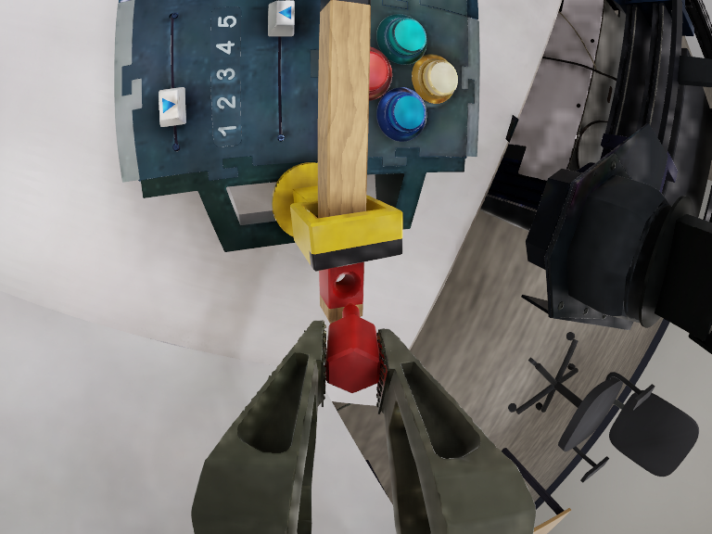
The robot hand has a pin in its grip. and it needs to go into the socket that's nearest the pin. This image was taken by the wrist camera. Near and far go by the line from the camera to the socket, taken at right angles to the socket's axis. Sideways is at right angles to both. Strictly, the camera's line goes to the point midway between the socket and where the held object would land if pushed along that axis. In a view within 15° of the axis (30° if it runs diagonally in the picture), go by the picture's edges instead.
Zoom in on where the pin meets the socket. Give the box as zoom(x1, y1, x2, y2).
zoom(290, 250, 410, 370)
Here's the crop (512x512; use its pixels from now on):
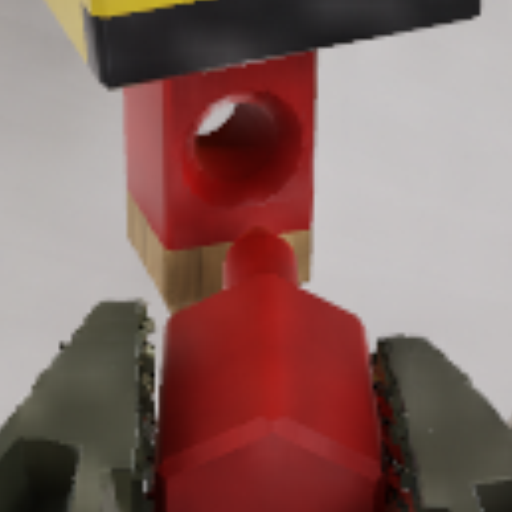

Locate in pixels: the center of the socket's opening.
(242, 150)

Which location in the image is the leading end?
(259, 238)

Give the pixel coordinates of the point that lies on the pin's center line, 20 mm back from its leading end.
(263, 349)

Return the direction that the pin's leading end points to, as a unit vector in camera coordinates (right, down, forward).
[-0.03, -0.38, 0.92]

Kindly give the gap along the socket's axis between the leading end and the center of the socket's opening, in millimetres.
3.4

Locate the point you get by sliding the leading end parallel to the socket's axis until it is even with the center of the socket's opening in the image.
(248, 223)

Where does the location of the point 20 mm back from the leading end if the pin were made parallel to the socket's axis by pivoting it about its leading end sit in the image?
(337, 342)

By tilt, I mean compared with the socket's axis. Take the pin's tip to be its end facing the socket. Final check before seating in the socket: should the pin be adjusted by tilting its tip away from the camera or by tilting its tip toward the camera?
It should be adjusted by tilting its tip 11° toward the camera.

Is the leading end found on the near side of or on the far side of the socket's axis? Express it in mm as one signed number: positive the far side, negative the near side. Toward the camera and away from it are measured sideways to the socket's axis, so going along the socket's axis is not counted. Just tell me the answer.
+7.2
